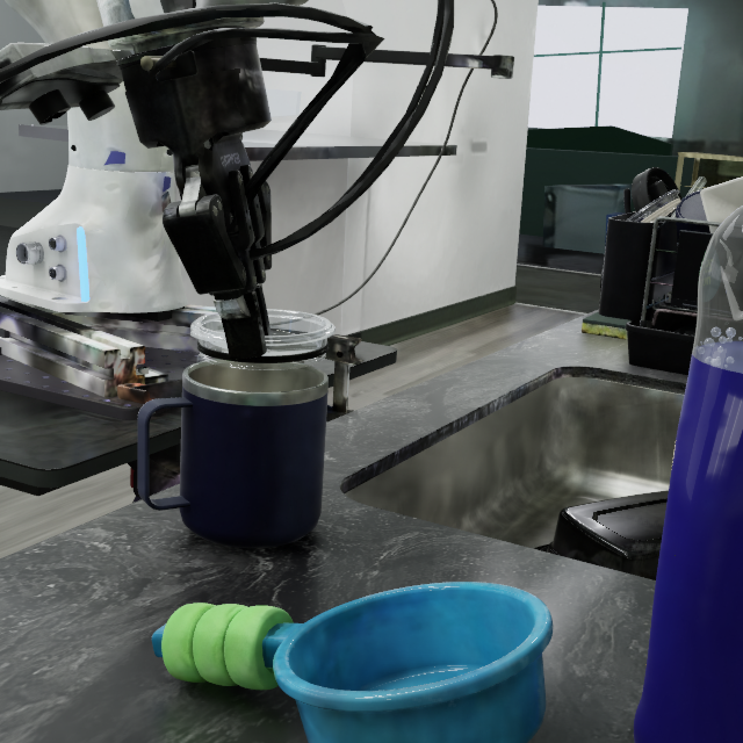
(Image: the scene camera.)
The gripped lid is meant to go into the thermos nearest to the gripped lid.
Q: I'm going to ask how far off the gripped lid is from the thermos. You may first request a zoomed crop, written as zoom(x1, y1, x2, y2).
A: zoom(120, 240, 410, 530)
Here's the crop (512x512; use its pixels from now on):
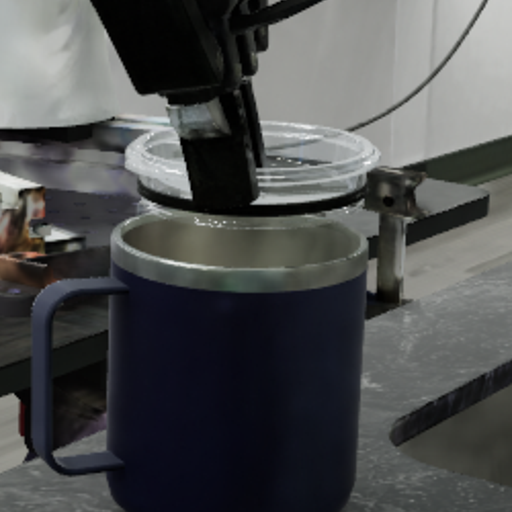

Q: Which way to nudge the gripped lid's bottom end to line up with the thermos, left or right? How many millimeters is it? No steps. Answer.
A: left, 3.9 mm

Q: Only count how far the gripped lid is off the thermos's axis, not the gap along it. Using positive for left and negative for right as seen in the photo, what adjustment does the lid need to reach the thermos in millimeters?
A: +3.9 mm

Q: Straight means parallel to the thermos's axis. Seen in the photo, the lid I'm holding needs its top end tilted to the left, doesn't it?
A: No

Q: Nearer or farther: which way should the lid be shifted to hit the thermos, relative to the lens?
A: Nearer

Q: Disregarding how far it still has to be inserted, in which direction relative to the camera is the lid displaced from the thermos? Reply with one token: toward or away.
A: away
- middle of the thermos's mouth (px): [241, 235]
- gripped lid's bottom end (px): [253, 205]
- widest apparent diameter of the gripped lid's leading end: 221 px
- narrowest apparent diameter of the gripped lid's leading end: 52 px
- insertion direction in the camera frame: [-0.06, 0.97, 0.24]
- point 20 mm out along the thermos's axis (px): [243, 180]
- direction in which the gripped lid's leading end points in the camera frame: [-0.03, 0.97, 0.25]
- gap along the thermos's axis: 6.7 mm
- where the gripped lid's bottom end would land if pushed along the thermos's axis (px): [252, 223]
